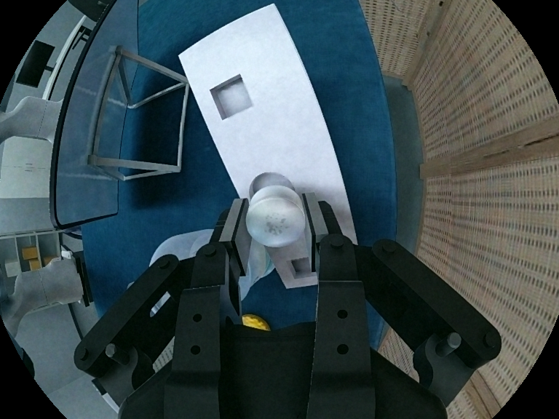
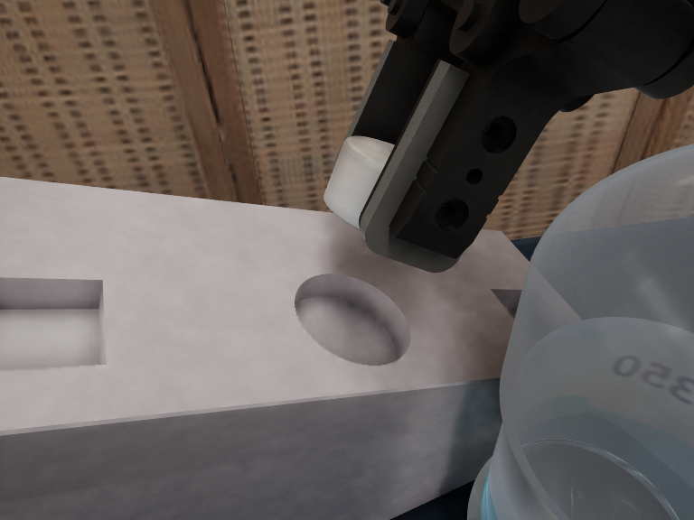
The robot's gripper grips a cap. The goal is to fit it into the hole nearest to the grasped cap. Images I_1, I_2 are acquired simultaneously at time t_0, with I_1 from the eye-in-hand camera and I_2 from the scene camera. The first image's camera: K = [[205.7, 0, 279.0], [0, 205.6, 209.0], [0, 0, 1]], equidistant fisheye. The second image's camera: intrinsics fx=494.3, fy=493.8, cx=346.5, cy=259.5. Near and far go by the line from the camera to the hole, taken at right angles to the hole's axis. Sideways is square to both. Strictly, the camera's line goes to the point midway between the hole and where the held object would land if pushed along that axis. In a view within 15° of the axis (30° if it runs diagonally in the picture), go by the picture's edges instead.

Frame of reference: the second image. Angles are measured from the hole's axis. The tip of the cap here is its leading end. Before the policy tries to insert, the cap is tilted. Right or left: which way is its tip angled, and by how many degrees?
Right, 3 degrees
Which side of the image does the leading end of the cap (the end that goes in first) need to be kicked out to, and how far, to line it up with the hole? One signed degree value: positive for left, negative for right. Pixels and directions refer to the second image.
3°
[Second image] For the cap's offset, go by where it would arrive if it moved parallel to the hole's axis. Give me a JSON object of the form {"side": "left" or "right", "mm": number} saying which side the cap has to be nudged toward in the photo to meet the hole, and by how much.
{"side": "right", "mm": 5.3}
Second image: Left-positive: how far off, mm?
5.3 mm
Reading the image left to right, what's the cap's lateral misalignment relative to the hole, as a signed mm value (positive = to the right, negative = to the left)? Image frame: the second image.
-5.3 mm
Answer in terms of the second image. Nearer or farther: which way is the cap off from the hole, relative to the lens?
Farther
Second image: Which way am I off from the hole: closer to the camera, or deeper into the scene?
Deeper into the scene.
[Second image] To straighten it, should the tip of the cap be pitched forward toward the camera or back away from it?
The tip should be pitched back away from the camera.
